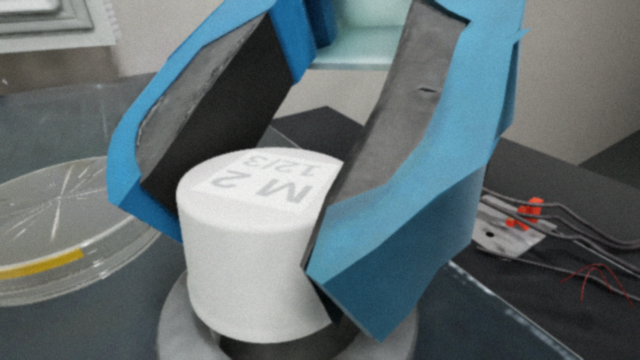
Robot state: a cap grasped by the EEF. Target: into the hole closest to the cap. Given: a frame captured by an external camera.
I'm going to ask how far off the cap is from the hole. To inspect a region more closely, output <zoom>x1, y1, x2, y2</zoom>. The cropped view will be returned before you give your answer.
<zoom>110, 30, 440, 360</zoom>
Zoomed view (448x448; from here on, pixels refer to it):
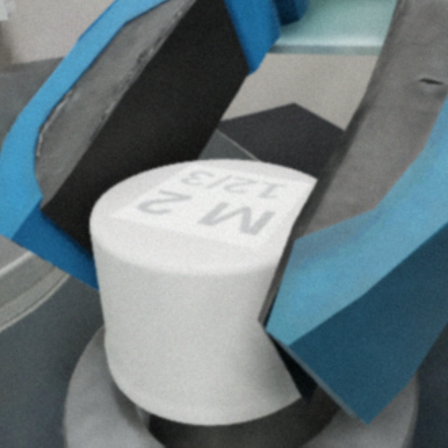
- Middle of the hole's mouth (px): (243, 357)
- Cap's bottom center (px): (224, 328)
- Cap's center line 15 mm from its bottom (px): (221, 261)
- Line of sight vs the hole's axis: 41 degrees
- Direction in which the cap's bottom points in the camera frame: [-0.03, 0.90, 0.43]
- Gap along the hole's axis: 10.1 mm
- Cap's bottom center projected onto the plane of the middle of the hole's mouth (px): (230, 364)
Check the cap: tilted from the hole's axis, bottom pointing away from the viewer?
No
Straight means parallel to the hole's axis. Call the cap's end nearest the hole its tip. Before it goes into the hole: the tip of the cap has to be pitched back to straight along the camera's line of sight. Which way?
Away from the lens
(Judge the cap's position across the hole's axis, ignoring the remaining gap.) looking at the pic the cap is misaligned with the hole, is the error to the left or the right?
to the left
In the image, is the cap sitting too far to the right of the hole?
No
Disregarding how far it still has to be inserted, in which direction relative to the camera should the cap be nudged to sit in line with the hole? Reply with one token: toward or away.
away
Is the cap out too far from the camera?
No
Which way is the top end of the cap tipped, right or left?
It's tipped right.
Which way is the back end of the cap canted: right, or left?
It's canted right.
